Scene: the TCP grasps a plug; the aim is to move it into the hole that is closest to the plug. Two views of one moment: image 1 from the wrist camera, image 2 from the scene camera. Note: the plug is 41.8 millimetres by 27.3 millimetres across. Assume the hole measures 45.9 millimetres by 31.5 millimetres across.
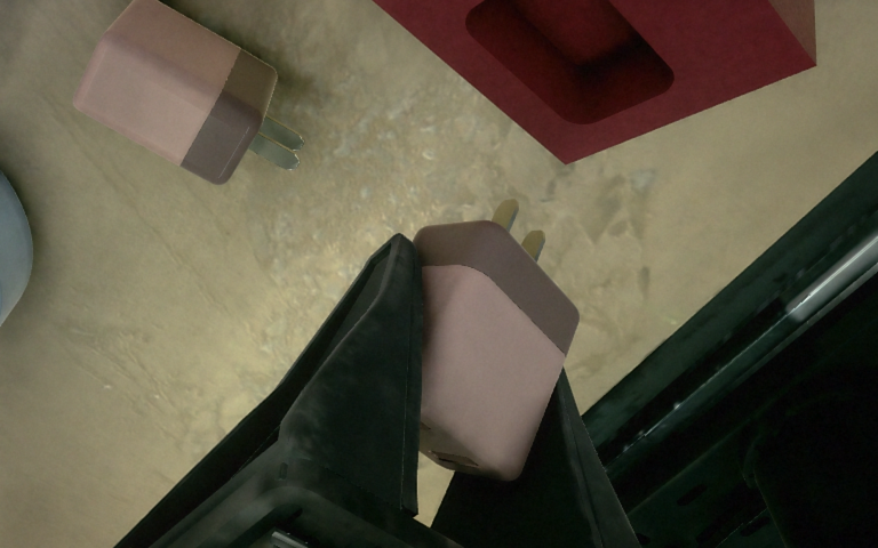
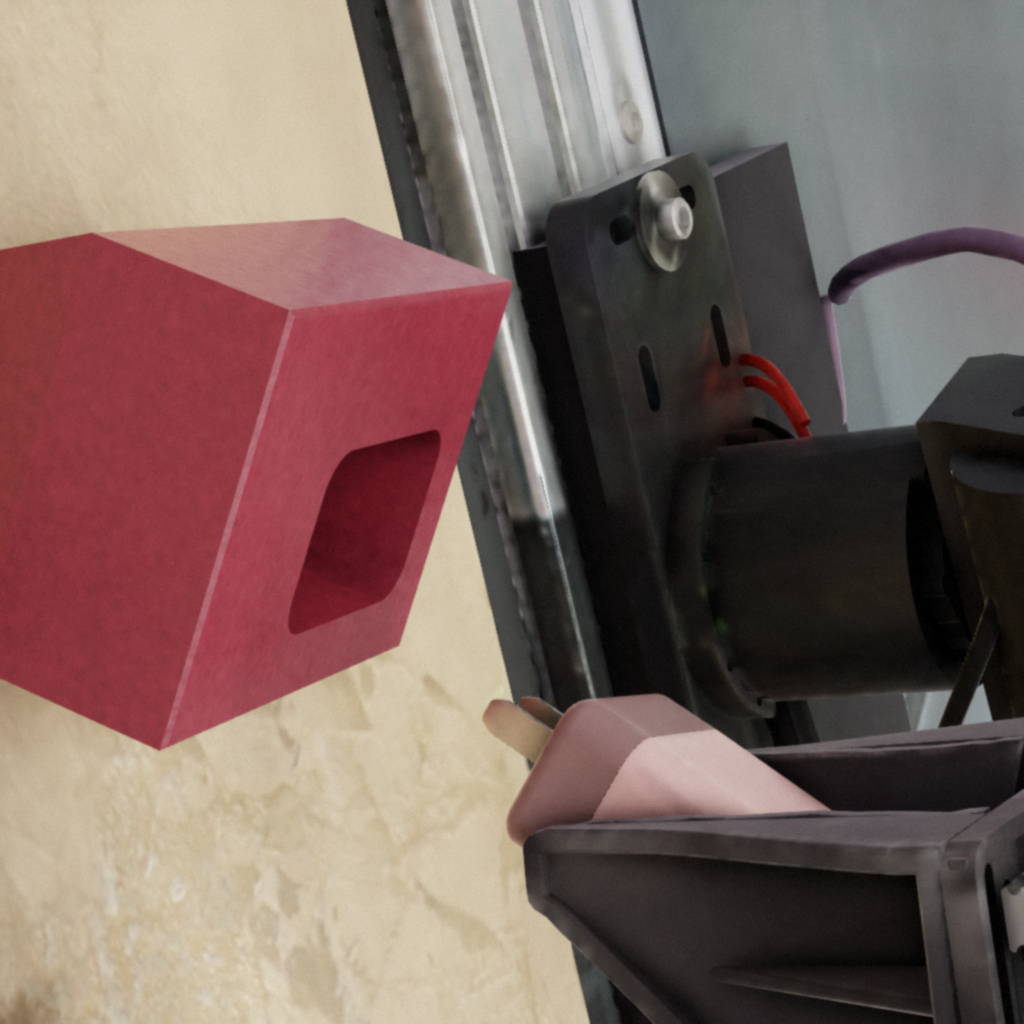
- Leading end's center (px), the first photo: (524, 216)
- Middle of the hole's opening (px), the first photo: (570, 52)
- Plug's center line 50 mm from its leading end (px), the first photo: (450, 393)
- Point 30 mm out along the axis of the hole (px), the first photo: (554, 156)
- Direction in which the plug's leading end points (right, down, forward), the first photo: [0.38, -0.82, 0.42]
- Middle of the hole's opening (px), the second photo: (367, 529)
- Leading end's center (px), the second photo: (503, 706)
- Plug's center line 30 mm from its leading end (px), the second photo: (644, 803)
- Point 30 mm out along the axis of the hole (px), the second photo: (530, 597)
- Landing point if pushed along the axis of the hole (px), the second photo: (370, 650)
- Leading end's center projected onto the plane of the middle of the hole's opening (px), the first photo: (538, 135)
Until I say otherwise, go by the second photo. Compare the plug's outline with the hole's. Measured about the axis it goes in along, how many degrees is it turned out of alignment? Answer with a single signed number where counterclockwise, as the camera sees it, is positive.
-6.8 degrees
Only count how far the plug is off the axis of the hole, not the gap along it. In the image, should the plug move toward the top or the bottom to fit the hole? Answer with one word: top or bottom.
top
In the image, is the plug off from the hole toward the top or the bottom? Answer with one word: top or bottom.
bottom
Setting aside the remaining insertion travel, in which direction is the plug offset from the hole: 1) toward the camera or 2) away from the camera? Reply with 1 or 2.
2
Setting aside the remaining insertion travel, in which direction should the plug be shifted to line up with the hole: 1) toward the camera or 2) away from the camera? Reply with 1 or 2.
1
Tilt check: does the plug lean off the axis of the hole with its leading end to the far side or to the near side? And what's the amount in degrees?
Far side, 4.5°
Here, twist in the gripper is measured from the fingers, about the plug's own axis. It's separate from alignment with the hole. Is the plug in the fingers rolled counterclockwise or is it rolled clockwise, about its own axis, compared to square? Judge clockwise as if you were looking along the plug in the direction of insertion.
Clockwise
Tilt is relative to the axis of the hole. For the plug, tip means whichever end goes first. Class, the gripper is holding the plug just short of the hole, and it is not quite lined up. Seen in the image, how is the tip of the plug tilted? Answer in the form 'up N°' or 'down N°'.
up 10.4°
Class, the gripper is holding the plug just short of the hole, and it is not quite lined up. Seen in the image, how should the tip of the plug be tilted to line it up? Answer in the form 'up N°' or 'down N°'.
down 10.4°
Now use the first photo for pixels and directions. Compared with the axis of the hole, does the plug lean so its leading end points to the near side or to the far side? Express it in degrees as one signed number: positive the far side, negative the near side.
-0.8
